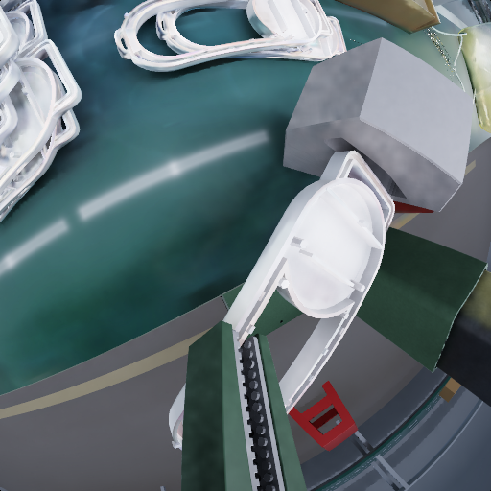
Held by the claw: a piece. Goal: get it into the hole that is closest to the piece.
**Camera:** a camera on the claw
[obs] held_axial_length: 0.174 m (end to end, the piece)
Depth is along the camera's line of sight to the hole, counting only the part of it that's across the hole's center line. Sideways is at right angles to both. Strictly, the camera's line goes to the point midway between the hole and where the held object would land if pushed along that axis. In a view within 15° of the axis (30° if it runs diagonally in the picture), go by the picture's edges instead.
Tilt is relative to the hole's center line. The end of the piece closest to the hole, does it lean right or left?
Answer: It leans right.
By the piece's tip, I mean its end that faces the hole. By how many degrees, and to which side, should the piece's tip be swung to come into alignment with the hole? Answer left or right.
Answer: 3 degrees, left
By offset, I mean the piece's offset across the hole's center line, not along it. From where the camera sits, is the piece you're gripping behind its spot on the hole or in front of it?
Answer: In front
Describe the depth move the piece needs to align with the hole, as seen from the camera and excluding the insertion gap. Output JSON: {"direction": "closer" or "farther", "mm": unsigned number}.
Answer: {"direction": "farther", "mm": 5.9}
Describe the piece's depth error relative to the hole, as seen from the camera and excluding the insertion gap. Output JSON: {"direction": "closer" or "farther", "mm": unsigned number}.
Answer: {"direction": "closer", "mm": 5.9}
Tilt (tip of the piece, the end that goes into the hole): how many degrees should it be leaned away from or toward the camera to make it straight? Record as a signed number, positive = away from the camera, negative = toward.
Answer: -12°
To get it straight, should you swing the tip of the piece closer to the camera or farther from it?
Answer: closer
